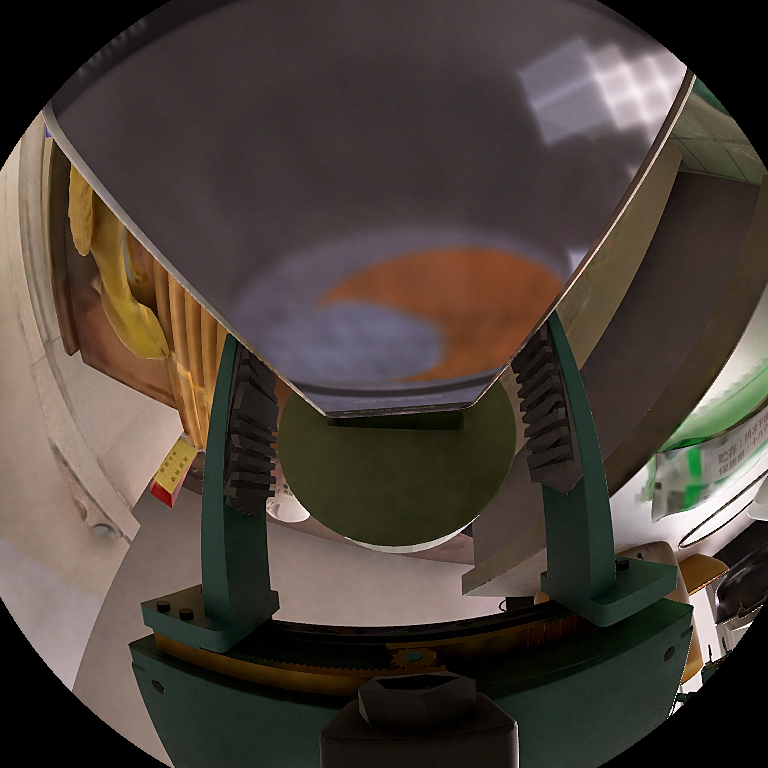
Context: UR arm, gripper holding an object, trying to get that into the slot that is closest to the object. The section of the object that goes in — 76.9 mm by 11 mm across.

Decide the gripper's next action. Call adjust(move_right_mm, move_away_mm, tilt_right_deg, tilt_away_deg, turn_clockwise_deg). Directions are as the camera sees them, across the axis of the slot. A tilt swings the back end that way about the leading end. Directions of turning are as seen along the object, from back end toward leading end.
adjust(-2.6, 0.3, 0, 17, 7)

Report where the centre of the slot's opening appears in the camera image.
(394, 419)

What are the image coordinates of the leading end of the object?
(398, 405)

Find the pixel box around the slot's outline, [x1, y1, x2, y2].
[326, 408, 464, 430]

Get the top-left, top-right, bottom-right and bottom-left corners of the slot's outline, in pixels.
(329, 408), (463, 411), (464, 430), (326, 425)

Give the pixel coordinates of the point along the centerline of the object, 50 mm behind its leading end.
(396, 371)

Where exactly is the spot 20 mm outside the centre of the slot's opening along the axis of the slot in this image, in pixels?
(392, 400)

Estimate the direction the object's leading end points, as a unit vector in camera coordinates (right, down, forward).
[0.06, 0.31, 0.95]

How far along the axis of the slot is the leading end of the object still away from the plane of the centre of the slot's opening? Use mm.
15.5 mm

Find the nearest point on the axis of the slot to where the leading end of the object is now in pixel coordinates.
(393, 405)

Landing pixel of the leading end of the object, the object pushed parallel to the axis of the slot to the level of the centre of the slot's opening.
(399, 419)

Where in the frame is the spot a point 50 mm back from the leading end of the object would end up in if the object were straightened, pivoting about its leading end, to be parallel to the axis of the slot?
(391, 337)
